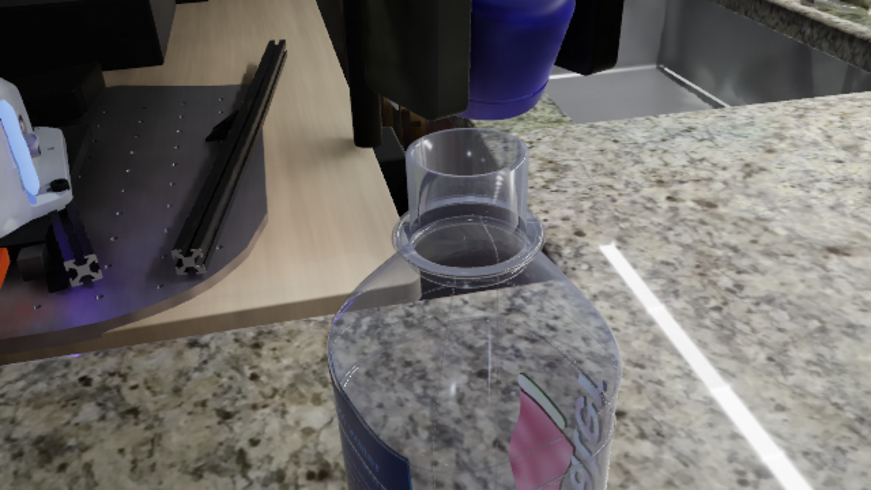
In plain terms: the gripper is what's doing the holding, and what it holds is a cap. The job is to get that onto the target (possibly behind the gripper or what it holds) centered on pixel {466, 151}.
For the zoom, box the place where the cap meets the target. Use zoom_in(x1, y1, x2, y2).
zoom_in(310, 0, 630, 320)
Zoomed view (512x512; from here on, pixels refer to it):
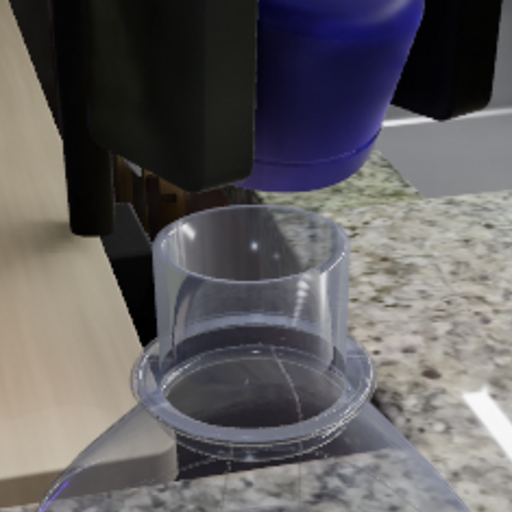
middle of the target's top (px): (250, 242)
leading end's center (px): (250, 108)
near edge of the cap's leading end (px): (241, 189)
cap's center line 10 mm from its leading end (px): (271, 37)
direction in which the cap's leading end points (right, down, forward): [-0.21, 0.63, 0.74]
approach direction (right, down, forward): [0.03, 0.85, 0.52]
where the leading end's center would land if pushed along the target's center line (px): (252, 241)
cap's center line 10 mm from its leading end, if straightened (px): (250, 24)
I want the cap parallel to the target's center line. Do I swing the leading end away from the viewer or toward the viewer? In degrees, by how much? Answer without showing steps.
17.9 degrees toward
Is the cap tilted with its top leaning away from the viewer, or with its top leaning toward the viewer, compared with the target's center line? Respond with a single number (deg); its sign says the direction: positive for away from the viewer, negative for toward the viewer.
-17.9
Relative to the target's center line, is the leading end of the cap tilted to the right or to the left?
left
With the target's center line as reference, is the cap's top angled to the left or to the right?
right
